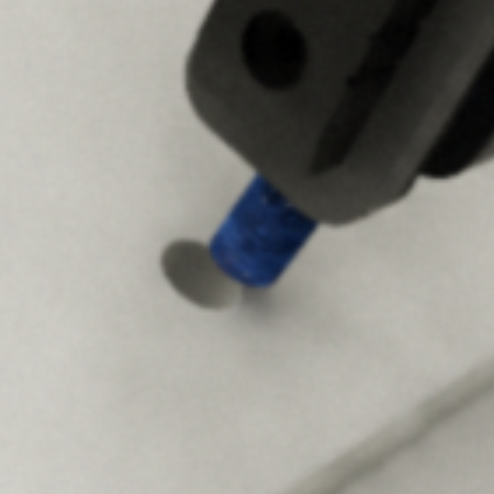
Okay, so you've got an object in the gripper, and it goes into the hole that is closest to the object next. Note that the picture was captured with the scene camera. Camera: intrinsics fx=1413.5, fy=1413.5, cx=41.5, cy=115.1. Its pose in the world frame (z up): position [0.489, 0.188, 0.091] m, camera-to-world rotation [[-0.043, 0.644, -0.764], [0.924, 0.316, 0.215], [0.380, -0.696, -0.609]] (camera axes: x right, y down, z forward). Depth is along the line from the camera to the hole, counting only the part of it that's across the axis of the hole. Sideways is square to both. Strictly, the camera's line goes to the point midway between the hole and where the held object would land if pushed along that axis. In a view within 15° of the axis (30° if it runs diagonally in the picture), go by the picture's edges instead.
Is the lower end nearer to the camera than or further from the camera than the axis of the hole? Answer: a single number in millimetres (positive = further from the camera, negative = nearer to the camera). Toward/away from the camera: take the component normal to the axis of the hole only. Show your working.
Lower end at (243, 259), hole at (202, 273)
Gap along the axis ≈ 2.6 mm
Pushed straight in, it lands at (232, 275)
Its miss has a component of 15.9 px further from the camera
Scale that way ≈ 6.11 px/mm
Offset = 15.9 / 6.11 = 2.6 mm
=> 2.6

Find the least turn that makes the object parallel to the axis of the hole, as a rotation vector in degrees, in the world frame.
[-1, 0, 0]

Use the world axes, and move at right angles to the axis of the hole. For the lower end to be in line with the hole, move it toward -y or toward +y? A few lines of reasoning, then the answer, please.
Move to the right ≈ -2.6 mm, along [0.46, 0.89, 0.00]
Move further from the camera ≈ -2.6 mm, along [-0.89, 0.46, 0.00]
y: -2.6 × 0.89 + -2.6 × 0.46 = -3.5 mm
=> -y

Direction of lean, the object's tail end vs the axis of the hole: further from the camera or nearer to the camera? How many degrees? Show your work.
Lower end at (243, 259)
10 mm back along its center line: (290, 195)
If it were straight, that would be at (291, 195)
The difference has a component of 0.5 px nearer to the camera
At about 5.81 px/mm, that's 0.5 / 5.81 = 0.1 mm
Its tail end leans asin(0.1 / 10) = 1° that way, so its lower end points further from the camera
=> 1 degree nearer

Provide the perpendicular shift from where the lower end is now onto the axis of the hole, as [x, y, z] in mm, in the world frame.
[1.1, -3.5, 0.0]
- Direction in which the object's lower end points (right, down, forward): [-0.37, 0.70, 0.61]
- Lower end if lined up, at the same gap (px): (213, 257)
